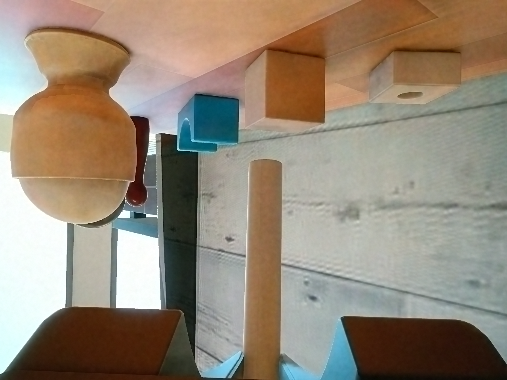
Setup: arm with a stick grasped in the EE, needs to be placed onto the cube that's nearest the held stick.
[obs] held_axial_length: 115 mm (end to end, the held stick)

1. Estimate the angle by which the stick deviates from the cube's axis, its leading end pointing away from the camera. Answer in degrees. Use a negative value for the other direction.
11
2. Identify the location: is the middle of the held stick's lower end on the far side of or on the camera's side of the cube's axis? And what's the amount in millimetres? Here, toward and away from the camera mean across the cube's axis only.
Hard to tell from this view: probably between 13.0 mm to the camera's side and 2.0 mm to the camera's side. A closer look or another angle would help.
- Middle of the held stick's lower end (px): [265, 163]
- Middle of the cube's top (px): [282, 126]
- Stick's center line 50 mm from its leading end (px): [264, 275]
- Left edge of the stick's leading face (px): [248, 163]
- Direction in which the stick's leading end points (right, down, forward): [0.02, -0.98, 0.21]
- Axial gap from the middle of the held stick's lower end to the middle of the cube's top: 18.2 mm
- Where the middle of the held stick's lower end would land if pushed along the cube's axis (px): [266, 124]
